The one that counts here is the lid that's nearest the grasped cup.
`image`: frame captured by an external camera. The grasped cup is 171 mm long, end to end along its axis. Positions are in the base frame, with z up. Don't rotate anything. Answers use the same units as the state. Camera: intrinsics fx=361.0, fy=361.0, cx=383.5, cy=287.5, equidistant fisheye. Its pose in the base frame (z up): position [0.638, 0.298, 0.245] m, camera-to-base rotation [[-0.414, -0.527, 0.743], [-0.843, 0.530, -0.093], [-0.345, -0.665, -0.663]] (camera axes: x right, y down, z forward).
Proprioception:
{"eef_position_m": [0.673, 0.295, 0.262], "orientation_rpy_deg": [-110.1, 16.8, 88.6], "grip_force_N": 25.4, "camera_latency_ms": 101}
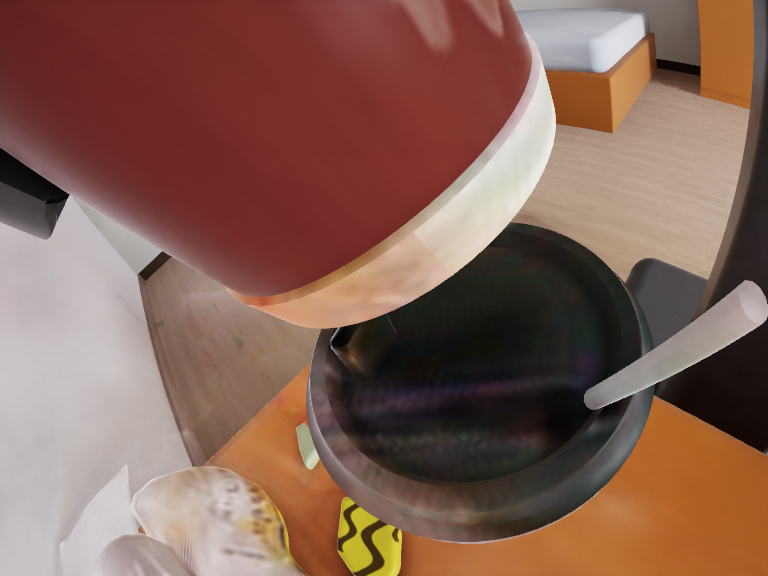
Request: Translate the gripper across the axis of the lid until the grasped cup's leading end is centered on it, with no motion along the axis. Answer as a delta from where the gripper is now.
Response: [-0.011, -0.001, 0.000]
